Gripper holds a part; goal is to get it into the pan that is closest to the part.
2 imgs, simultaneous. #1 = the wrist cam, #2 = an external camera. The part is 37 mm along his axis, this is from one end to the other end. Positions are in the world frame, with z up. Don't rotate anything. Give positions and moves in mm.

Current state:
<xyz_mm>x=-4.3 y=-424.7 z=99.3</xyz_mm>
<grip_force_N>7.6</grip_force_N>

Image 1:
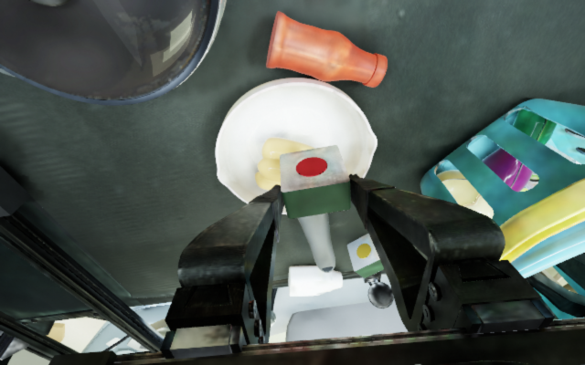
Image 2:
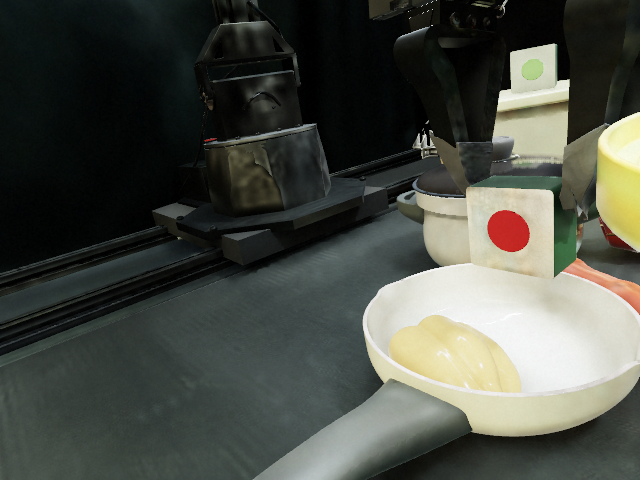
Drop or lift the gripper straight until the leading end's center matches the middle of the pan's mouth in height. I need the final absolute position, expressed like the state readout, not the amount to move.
x=-4.3 y=-424.7 z=76.8
